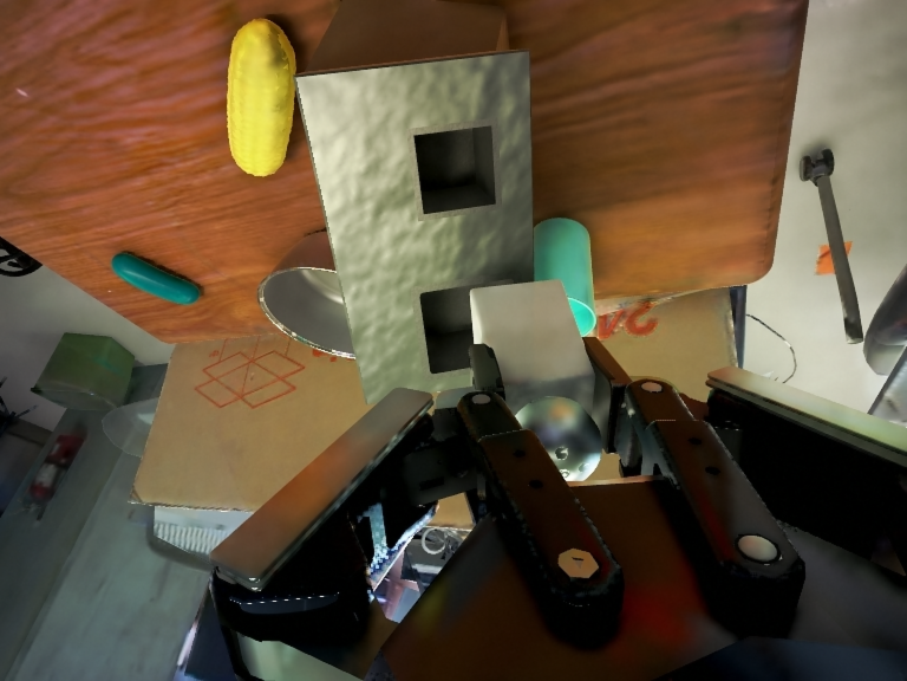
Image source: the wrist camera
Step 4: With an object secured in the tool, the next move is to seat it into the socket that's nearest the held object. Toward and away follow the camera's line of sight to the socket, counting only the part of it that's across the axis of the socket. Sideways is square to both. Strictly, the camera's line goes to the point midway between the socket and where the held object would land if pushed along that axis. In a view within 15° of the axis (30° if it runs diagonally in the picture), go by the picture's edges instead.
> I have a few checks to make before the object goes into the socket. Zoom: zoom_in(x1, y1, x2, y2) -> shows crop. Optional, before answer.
zoom_in(350, 140, 750, 540)
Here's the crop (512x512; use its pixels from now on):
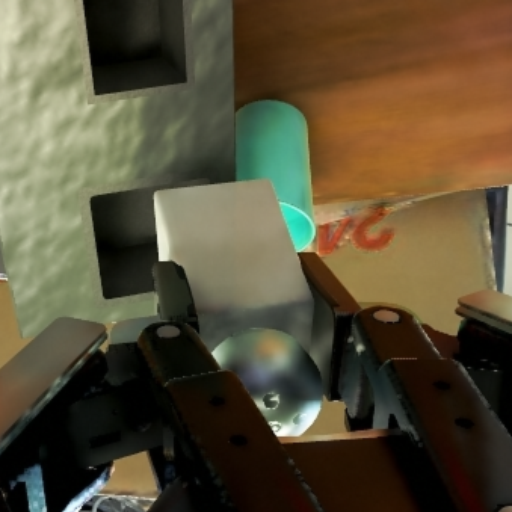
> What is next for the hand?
Tilt the object's back end 7.6° right, pivoting on its leading end. Shift the object 17.4 mm left. Then push it straight in.
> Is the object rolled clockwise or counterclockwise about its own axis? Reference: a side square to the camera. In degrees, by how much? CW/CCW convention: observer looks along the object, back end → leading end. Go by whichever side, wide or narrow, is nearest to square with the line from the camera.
clockwise, 13.1°
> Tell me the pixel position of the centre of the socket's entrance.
(154, 240)
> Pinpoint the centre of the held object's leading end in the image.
(213, 234)
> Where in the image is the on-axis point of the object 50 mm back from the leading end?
(246, 338)
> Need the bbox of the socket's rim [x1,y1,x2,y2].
[88, 177, 213, 300]
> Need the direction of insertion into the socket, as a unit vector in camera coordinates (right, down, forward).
[-0.17, -0.47, 0.86]
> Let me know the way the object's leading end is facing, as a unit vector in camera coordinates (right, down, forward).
[-0.05, -0.53, 0.84]
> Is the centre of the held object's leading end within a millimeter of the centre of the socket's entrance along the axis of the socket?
no
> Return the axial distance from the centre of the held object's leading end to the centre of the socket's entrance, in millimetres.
12.8 mm
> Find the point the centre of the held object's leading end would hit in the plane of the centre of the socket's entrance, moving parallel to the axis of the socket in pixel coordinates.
(202, 216)
